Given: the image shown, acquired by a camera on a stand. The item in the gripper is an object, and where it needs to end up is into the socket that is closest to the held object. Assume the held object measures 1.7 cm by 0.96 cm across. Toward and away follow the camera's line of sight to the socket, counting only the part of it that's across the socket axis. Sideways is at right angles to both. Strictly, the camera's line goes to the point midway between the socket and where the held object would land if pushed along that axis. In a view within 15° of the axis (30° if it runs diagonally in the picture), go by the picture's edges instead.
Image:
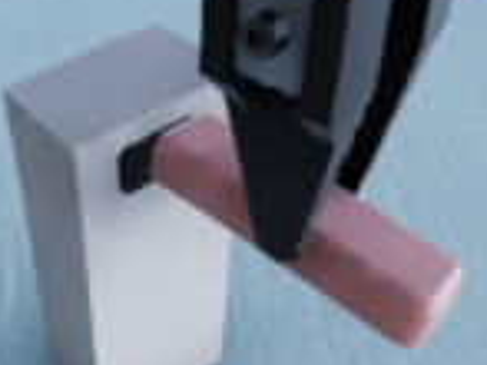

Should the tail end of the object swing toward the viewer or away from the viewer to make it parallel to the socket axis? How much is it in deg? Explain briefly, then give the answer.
If it were straight, the object would be seen about 51° from end-on
It's seen about 61° from end-on
Its tail end leans 61 - 51 = 10° away from the viewer, so its leading end points toward the viewer
=> Toward, 10 degrees
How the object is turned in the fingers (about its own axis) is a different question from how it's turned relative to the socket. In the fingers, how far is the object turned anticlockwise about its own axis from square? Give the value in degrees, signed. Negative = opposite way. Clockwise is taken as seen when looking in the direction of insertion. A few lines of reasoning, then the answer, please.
Across its leading end, its midline runs from (171, 162) to (179, 119)
Square in the fingers, that would run from (173, 160) to (177, 121)
So it's rolled about 7° clockwise
=> -7
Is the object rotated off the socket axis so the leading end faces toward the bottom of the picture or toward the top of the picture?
Down
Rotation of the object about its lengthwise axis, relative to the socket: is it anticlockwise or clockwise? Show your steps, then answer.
Across its leading end, its midline runs from (171, 162) to (179, 119)
Matched to the socket, that would run from (174, 160) to (176, 121)
So it's rolled about 11° clockwise
=> Clockwise
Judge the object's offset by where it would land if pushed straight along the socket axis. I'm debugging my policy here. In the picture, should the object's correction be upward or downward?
Downward
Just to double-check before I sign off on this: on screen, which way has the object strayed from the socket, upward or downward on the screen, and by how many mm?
Upward, 3.9 mm
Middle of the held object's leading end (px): (175, 141)
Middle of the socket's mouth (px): (158, 155)
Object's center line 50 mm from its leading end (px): (405, 286)
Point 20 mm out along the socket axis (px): (228, 212)
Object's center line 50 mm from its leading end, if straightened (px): (375, 304)
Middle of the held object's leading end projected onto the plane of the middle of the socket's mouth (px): (170, 137)
